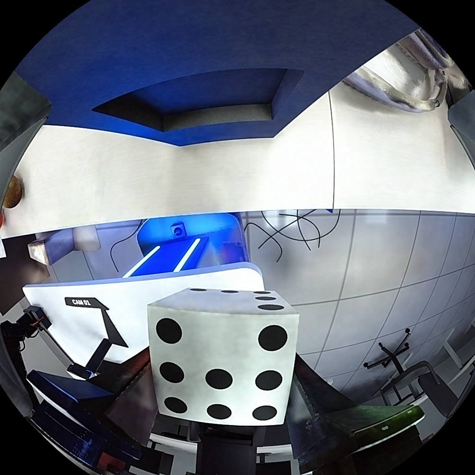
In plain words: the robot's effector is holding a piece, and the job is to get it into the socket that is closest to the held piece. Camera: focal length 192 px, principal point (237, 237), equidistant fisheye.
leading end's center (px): (226, 297)
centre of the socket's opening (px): (205, 108)
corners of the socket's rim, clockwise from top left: (88, 110), (306, 70), (272, 120), (163, 132)
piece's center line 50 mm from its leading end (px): (225, 380)
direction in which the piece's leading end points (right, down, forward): [0.03, -0.99, 0.13]
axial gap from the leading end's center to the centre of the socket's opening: 87 mm
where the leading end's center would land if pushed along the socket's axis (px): (207, 104)
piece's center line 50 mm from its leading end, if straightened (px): (235, 353)
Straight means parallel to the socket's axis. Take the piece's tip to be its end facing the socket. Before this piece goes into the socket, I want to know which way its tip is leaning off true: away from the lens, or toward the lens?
Away from the lens
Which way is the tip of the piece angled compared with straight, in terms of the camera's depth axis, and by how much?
Away from the camera, 28°
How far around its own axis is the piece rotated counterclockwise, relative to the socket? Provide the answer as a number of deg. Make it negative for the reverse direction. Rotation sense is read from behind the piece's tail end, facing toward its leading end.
0
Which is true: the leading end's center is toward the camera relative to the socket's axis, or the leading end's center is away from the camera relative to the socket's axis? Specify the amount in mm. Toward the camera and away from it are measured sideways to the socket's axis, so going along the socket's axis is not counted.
toward, 4 mm
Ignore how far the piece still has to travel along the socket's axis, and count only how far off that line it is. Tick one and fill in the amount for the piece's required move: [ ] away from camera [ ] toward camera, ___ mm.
Away from camera, 4 mm
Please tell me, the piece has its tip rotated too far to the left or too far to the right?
Too far to the right.
